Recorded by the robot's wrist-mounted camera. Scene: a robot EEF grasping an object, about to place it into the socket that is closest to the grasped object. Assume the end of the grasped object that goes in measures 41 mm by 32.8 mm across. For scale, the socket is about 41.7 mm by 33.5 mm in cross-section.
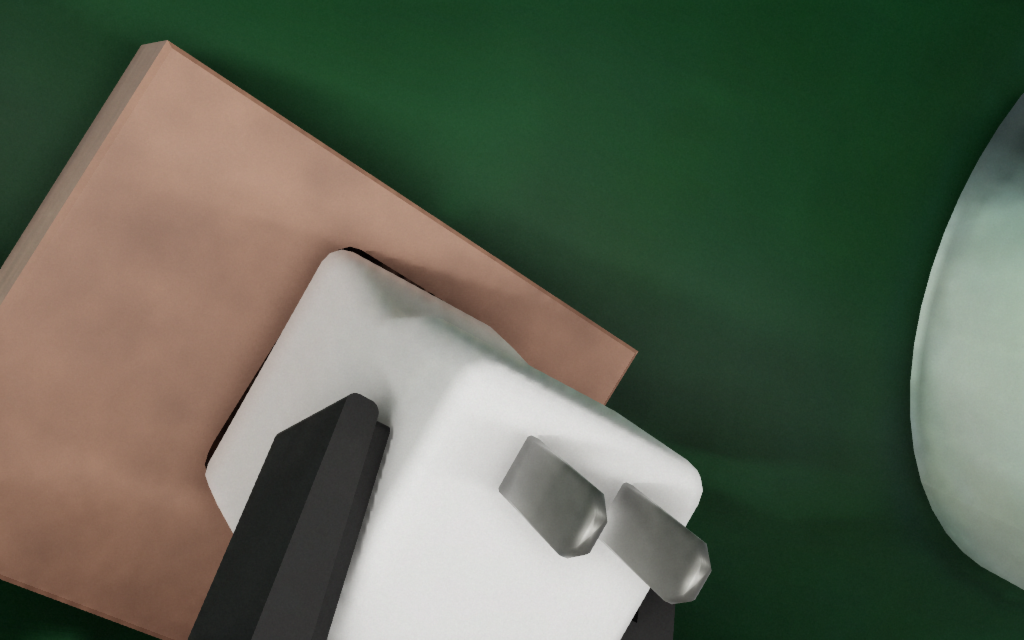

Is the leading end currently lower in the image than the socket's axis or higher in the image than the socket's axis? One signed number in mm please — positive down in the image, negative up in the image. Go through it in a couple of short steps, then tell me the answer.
Leading end at (355, 402), socket at (359, 403)
Gap along the axis ≈ 2.7 mm
Pushed straight in, it lands at (350, 397)
Its miss has a component of 6.8 px up in the image
Scale that way ≈ 6.03 px/mm
Offset = 6.8 / 6.03 = 1.1 mm
Answer: -1.1

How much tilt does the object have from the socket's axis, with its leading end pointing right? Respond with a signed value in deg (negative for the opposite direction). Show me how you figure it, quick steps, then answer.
Leading end at (355, 402)
50 mm back along its center line: (463, 540)
If it were straight, that would be at (469, 533)
The difference has a component of 6.4 px left
At about 8.5 px/mm, that's 6.4 / 8.5 = 0.8 mm
Its tail end leans asin(0.8 / 50) = 1° that way, so its leading end points right
Answer: 1

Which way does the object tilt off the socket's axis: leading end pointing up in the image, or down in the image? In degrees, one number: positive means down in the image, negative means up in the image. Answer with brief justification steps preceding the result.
Leading end at (355, 402)
50 mm back along its center line: (463, 540)
If it were straight, that would be at (469, 533)
The difference has a component of 5.7 px down in the image
At about 8.21 px/mm, that's 5.7 / 8.21 = 0.7 mm
Its tail end leans asin(0.7 / 50) = 1° that way, so its leading end points up in the image
Answer: -1

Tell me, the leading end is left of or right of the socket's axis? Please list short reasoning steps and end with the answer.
Leading end at (355, 402), socket at (359, 403)
Gap along the axis ≈ 2.7 mm
Pushed straight in, it lands at (350, 397)
Its miss has a component of 8.0 px left
Scale that way ≈ 6.24 px/mm
Offset = 8.0 / 6.24 = 1.3 mm
Answer: left

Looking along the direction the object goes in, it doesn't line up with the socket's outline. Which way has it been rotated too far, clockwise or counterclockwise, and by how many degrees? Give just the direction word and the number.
counterclockwise 3

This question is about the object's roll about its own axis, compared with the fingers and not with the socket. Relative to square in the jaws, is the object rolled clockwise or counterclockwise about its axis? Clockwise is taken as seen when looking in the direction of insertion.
counterclockwise
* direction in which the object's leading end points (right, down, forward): [-0.38, -0.24, 0.90]
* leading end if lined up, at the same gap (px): (363, 408)
